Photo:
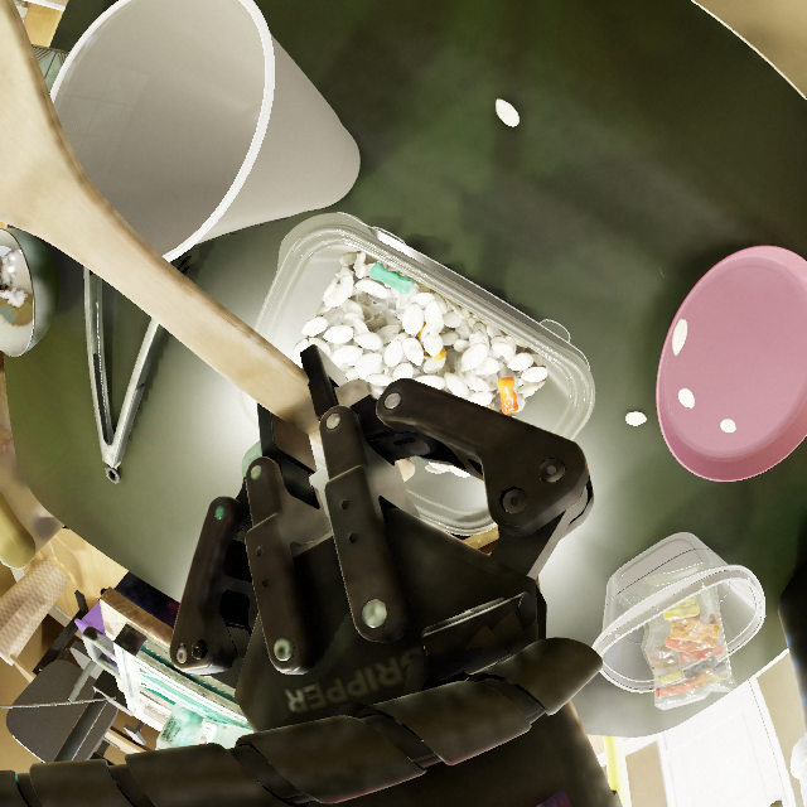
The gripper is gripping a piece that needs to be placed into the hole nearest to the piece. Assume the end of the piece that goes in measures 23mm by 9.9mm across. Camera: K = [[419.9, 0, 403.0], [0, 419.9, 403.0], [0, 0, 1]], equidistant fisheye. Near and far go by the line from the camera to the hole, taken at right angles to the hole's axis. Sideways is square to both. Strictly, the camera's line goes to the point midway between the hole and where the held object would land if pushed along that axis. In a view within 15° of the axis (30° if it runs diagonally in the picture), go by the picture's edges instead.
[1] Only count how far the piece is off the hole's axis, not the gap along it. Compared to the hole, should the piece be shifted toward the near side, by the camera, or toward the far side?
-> Toward the near side, 4.7 mm.
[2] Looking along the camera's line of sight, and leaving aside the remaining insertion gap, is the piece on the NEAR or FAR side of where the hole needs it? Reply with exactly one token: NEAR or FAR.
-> FAR
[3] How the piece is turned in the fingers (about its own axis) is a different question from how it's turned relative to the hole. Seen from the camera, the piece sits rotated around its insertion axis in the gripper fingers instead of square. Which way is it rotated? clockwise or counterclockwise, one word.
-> counterclockwise
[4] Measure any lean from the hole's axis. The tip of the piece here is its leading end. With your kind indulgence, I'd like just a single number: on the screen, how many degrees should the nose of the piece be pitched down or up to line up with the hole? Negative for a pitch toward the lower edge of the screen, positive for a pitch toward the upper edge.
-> -3°
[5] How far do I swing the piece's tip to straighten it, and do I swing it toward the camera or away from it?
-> 23°, toward the camera
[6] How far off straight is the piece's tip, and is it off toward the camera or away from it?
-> 23°, away from the camera
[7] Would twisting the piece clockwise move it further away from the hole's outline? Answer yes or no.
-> No
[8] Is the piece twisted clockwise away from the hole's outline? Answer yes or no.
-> No
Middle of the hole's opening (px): (483, 546)
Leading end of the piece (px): (401, 476)
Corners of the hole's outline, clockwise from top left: (465, 546), (497, 530), (502, 546), (470, 562)
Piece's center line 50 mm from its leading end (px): (364, 451)
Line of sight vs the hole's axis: 33°
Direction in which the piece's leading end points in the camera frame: [0.34, 0.38, 0.86]
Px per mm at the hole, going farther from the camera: 1.1
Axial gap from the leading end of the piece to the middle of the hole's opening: 106.6 mm
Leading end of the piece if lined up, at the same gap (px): (405, 479)
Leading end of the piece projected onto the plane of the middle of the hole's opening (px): (479, 543)
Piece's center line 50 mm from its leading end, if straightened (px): (345, 427)
